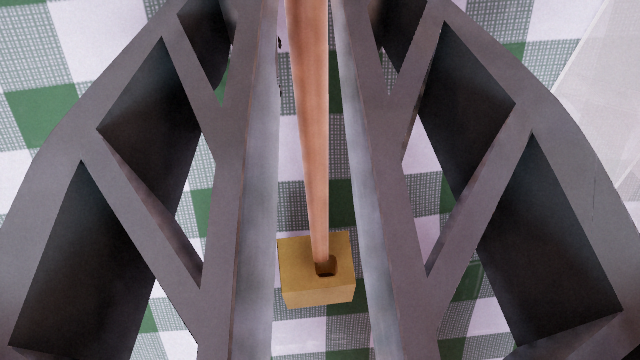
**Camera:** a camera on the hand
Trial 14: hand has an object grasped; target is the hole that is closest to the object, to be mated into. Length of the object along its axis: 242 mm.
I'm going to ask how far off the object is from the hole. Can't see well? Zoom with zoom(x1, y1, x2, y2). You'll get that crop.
zoom(270, 210, 370, 310)
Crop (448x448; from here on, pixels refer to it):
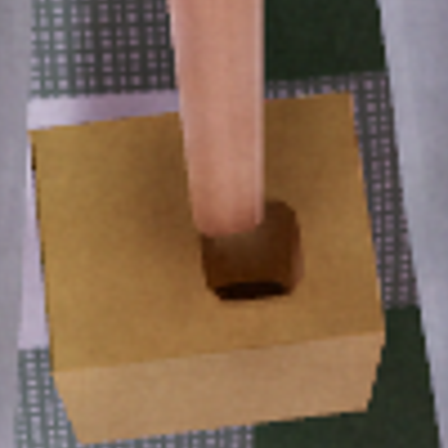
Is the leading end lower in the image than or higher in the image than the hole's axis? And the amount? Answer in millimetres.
3.5 mm higher
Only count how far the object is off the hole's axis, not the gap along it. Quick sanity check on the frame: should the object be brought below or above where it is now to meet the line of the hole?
Below
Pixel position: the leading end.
(226, 203)
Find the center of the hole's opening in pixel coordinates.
(251, 249)
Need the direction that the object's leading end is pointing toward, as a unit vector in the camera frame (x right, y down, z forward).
[0.02, 0.37, 0.93]
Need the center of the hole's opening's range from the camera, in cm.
22.0 cm
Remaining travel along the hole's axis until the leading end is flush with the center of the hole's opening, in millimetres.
Unclear from nearly end-on: about 0 to 7 mm. A look from the side would settle it.
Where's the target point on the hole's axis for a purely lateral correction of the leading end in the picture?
(251, 242)
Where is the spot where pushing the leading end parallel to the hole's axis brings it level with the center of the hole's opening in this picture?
(226, 211)
